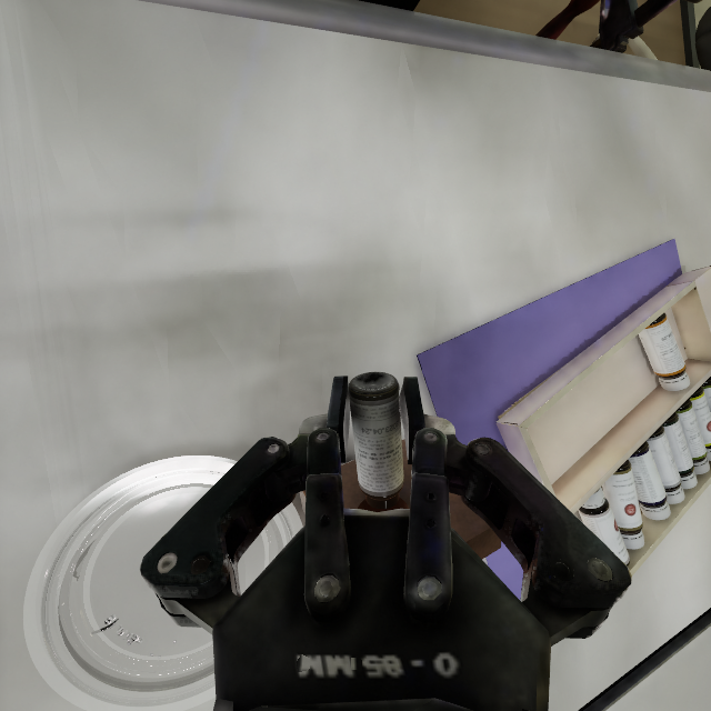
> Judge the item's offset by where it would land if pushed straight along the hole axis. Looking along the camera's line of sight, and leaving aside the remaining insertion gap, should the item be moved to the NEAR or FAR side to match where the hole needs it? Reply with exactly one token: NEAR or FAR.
NEAR
